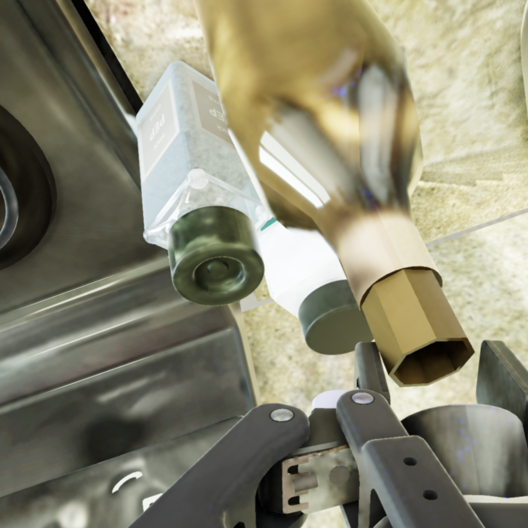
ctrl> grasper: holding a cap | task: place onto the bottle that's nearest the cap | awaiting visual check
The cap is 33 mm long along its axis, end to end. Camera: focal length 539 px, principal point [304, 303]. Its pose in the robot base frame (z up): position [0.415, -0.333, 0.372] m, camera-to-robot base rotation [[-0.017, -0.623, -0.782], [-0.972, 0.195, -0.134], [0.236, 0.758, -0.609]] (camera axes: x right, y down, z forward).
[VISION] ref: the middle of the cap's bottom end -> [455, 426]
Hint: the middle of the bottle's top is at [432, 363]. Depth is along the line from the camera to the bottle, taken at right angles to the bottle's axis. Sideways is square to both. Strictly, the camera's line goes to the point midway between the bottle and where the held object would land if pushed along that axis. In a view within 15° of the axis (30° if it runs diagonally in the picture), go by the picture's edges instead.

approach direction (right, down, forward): [-0.24, -0.76, 0.61]
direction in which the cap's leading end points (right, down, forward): [0.02, -0.83, 0.56]
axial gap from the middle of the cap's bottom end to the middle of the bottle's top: 22.1 mm
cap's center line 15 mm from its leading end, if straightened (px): [481, 484]
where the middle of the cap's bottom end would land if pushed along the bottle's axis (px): [422, 353]
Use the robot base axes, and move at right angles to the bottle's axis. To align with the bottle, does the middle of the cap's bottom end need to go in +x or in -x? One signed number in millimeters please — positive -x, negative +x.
6.4
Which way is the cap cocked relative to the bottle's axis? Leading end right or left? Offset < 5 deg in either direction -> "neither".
right
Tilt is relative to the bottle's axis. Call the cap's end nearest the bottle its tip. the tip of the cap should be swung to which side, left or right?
left
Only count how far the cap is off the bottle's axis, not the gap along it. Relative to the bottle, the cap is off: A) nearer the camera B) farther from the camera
A
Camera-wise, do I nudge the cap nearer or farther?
farther
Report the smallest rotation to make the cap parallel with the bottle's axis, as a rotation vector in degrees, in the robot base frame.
[15, 4, 0]
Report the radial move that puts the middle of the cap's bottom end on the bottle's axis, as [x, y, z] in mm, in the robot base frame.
[-6.4, -3.9, 0.0]
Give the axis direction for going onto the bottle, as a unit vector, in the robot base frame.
[0.00, 0.00, -1.00]
